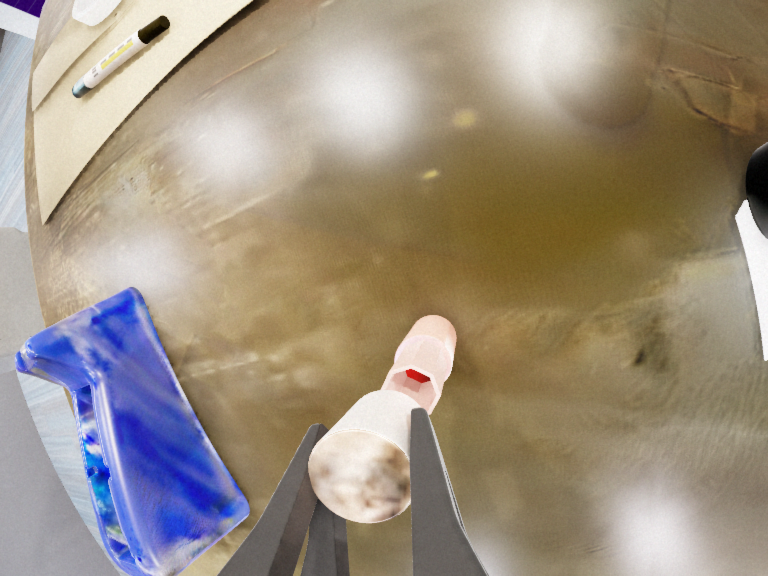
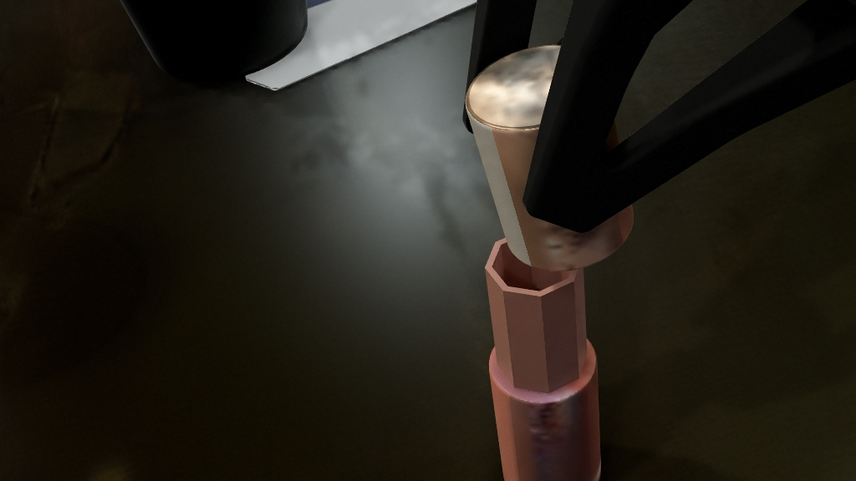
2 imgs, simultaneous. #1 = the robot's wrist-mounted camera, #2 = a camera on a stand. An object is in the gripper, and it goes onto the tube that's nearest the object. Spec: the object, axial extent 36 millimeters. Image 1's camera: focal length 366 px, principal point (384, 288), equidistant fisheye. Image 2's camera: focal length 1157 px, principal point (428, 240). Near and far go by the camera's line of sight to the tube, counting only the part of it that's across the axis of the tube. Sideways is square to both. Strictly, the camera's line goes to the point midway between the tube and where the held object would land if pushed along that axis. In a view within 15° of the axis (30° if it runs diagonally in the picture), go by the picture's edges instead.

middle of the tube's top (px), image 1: (410, 392)
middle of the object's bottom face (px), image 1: (388, 427)
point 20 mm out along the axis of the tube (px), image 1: (399, 419)
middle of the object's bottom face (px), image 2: (569, 227)
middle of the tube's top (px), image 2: (533, 261)
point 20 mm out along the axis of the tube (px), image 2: (527, 190)
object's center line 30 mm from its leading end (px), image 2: (539, 109)
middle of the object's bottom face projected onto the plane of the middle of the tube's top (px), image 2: (572, 271)
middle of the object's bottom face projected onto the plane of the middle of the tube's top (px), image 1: (396, 410)
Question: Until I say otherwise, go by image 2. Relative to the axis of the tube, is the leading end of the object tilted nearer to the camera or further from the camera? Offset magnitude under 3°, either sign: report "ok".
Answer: ok
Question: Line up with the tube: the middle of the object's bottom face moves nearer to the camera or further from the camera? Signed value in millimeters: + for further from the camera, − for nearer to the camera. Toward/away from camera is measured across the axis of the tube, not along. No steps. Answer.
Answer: 4.0
